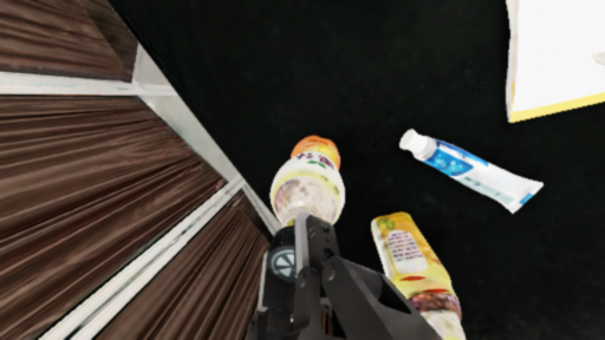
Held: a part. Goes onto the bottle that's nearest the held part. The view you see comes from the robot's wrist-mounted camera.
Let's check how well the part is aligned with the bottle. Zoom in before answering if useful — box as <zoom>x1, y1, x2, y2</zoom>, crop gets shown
<zoom>220, 170, 340, 290</zoom>
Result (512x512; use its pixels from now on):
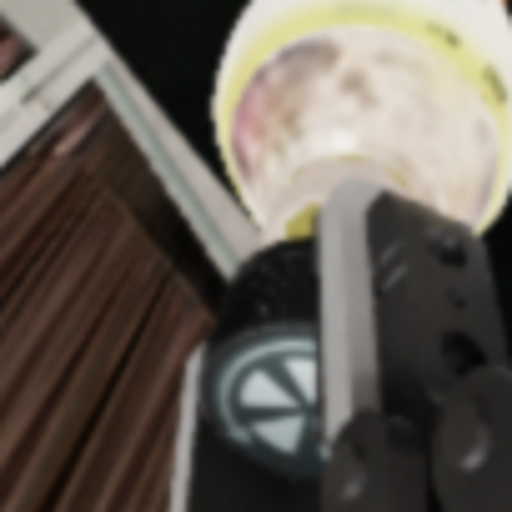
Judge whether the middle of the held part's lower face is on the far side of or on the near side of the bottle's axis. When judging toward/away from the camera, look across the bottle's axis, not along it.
Far side
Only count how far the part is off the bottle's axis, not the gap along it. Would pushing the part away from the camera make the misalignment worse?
Yes
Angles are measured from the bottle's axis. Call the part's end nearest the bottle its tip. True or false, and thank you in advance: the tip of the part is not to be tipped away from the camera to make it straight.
False
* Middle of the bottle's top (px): (338, 264)
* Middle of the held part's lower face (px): (329, 319)
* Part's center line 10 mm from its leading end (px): (317, 373)
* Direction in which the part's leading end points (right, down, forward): [0.14, -0.45, 0.88]
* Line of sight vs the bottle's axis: 34.5 deg
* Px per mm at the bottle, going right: 6.4
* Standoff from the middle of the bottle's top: 0.0105 m
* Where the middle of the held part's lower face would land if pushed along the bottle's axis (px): (338, 277)
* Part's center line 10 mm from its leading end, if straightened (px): (319, 365)
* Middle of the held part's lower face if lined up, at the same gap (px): (329, 305)
